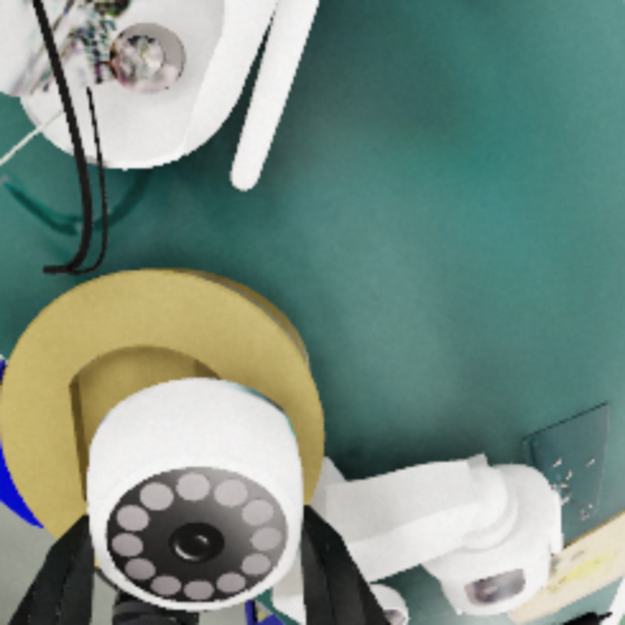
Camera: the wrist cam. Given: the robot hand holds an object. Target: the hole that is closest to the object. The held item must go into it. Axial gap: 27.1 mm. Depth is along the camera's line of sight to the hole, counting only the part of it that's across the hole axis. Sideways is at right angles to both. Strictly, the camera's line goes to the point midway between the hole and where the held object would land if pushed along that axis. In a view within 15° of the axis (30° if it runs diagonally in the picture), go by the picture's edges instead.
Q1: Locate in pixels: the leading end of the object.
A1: (196, 489)
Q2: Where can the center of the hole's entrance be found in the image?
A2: (147, 446)
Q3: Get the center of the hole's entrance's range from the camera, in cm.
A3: 18.5 cm
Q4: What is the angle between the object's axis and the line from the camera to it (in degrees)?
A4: 34°
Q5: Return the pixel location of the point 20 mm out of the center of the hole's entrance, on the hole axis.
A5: (134, 466)
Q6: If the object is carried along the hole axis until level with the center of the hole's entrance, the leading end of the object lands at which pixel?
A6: (206, 459)
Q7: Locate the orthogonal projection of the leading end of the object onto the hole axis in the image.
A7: (128, 474)
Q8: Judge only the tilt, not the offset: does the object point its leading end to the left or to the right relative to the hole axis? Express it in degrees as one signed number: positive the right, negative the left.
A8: -11
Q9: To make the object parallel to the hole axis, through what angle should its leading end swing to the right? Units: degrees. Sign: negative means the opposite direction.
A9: +11
